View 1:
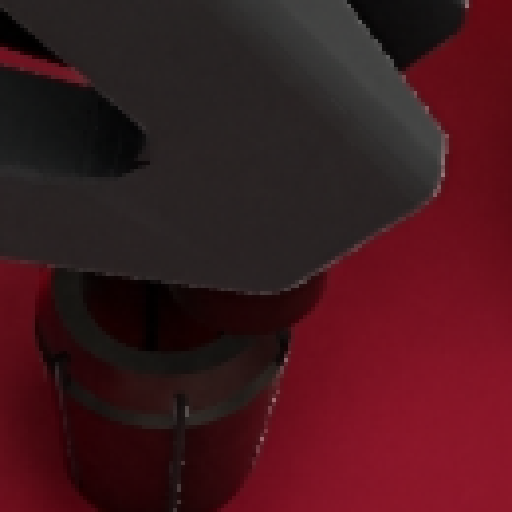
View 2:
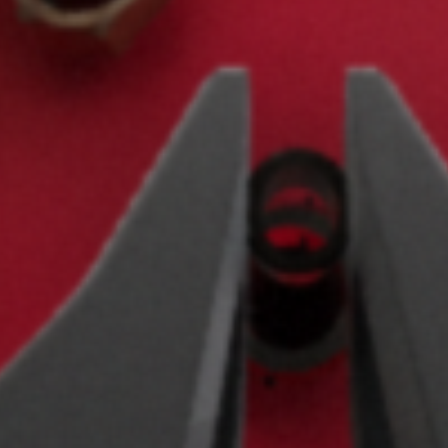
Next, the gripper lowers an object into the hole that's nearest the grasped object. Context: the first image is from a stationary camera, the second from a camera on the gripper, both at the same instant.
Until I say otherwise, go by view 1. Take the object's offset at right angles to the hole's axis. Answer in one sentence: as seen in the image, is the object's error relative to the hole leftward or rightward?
Its error is rightward.

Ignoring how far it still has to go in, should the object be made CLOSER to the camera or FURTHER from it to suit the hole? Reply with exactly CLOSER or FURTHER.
FURTHER

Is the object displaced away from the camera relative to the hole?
No

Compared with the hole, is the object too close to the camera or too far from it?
Too close
